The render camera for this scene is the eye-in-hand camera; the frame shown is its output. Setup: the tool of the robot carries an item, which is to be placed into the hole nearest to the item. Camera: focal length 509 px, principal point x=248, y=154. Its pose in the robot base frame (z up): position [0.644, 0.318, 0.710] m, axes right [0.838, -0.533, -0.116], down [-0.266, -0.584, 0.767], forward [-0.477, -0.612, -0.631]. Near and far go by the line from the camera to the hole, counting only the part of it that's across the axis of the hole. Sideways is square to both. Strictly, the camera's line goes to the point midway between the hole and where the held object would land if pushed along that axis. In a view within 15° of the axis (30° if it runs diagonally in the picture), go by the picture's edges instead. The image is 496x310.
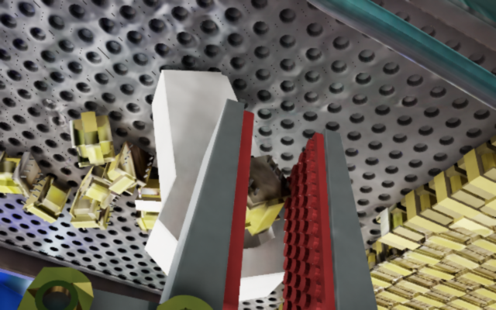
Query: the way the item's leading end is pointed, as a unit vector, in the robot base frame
[-0.77, -0.62, 0.16]

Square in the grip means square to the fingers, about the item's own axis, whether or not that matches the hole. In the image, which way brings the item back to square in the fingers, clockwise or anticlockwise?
clockwise

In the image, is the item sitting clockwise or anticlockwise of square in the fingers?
anticlockwise

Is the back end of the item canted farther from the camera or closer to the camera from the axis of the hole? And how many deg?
8° farther

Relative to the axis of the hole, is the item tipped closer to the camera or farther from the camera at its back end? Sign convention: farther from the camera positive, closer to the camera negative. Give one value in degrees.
8

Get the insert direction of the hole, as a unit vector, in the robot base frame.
[-0.79, -0.62, 0.00]

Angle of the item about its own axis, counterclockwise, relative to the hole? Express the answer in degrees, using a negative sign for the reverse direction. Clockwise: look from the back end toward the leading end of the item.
11

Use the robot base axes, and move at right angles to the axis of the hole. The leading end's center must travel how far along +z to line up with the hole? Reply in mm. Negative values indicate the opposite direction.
-0.5

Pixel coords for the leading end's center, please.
x=244, y=209

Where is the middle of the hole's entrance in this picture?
x=234, y=212

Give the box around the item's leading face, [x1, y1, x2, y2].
[213, 185, 276, 236]

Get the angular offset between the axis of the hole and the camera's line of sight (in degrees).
35

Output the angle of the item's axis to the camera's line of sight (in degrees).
44

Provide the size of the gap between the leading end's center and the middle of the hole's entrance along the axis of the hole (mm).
3.7

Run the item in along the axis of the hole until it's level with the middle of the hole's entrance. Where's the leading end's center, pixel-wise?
x=240, y=215

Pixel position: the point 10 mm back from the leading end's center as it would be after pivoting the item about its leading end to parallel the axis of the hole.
x=256, y=191

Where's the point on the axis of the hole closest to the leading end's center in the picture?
x=238, y=206
